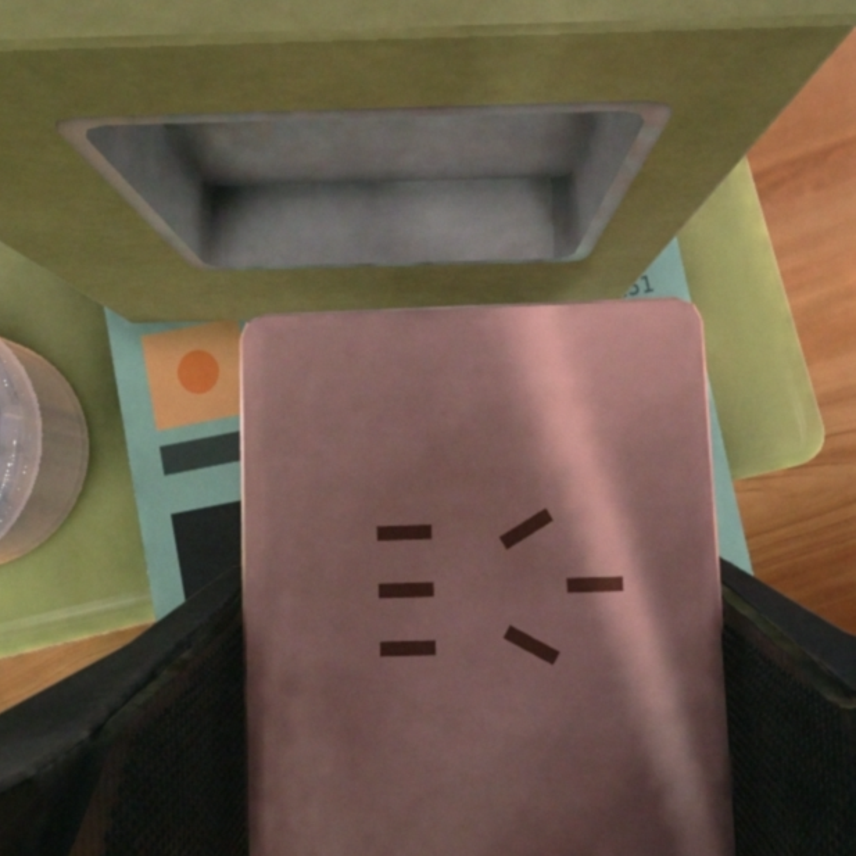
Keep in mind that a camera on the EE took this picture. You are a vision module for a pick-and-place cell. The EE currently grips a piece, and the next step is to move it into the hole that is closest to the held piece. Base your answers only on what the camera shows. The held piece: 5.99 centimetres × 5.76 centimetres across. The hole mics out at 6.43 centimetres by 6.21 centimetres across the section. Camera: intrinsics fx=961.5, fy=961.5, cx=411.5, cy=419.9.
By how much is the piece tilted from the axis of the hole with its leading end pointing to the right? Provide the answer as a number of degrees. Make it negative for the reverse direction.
-1

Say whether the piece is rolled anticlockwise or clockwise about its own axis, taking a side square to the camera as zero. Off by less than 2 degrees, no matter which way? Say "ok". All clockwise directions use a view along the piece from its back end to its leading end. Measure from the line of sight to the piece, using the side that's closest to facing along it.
ok

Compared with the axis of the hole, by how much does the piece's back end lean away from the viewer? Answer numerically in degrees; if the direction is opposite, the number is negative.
-1

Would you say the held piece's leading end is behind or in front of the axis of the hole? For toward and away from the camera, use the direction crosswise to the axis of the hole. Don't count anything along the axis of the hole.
Behind

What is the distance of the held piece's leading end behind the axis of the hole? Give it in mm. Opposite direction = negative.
+14.0

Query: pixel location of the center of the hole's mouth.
(378, 206)

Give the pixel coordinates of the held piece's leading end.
(465, 343)

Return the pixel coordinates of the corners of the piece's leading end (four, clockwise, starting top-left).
(239, 310), (701, 291), (623, 365), (306, 378)

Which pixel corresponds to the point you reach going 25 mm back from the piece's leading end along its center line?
(471, 503)

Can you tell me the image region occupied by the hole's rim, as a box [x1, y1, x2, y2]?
[74, 109, 651, 267]

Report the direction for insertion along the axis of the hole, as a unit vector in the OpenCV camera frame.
[-0.02, -1.00, 0.10]

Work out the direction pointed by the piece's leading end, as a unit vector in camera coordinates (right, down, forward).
[-0.03, -0.99, 0.11]

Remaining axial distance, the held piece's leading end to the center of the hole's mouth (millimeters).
17.6 mm

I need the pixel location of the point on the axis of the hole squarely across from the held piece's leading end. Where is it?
(379, 327)
